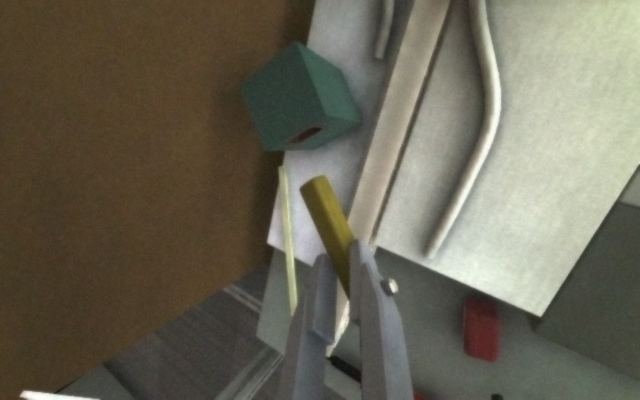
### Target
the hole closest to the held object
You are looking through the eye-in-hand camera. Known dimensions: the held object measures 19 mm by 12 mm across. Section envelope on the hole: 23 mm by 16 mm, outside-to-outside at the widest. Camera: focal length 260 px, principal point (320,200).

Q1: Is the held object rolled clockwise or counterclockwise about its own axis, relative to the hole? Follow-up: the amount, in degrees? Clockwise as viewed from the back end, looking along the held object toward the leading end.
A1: counterclockwise, 20°
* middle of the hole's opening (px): (304,135)
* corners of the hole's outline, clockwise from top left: (285,143), (312,126), (324,128), (298,143)
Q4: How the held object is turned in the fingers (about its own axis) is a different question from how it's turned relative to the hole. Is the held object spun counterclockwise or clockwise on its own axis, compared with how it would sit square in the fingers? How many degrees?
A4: counterclockwise, 23°
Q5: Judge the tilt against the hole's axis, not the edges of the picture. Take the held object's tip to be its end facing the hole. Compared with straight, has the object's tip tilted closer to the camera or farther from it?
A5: Farther from the camera.
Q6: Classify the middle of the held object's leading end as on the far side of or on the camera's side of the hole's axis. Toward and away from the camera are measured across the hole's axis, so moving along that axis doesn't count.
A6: camera's side
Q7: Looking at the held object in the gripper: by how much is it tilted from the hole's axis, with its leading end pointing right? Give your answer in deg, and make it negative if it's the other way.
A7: -2
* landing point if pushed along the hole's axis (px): (293,136)
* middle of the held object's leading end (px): (311,180)
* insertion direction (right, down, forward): [-0.38, -0.93, 0.00]
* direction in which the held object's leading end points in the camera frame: [-0.41, -0.91, 0.07]
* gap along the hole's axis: 30.5 mm
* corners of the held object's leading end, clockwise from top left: (297,187), (312,177), (325,173), (309,184)
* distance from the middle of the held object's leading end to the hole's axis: 12.4 mm
